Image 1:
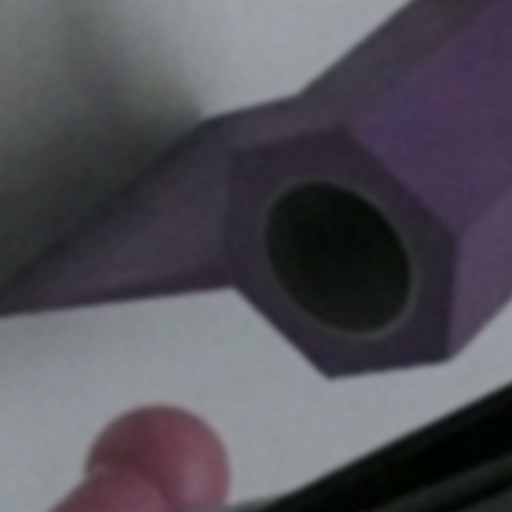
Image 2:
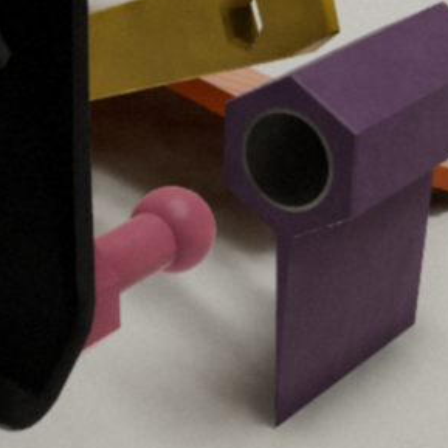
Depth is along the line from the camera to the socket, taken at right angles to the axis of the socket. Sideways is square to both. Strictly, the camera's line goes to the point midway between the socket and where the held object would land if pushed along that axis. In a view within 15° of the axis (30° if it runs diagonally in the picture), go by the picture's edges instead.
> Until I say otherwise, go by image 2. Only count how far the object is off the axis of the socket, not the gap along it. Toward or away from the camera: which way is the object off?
Toward the camera

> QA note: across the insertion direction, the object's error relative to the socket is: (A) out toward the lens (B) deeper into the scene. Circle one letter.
A
